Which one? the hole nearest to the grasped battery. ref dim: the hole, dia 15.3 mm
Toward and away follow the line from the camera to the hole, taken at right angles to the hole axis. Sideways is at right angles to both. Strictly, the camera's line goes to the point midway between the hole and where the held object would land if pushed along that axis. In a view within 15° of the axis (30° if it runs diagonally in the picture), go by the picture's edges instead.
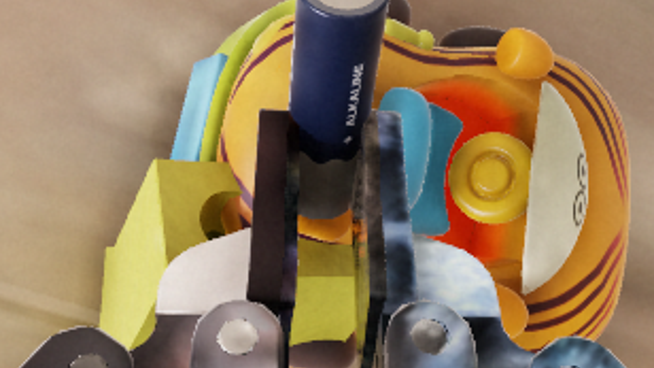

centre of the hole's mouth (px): (235, 222)
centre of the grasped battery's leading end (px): (319, 193)
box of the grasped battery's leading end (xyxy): [281, 164, 356, 225]
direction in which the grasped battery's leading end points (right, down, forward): [-0.11, 0.75, 0.65]
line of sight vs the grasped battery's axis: 38°
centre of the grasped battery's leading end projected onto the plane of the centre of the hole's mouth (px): (275, 259)
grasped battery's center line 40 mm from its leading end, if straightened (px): (412, 52)
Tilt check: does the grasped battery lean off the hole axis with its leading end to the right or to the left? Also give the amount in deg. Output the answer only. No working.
right, 16°
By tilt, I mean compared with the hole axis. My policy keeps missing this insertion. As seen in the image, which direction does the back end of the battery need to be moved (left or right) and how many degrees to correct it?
Right, 16 degrees
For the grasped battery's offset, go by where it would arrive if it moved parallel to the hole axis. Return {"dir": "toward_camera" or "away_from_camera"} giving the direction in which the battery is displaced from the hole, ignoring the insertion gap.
{"dir": "toward_camera"}
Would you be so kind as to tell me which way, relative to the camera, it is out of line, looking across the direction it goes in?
Toward the camera
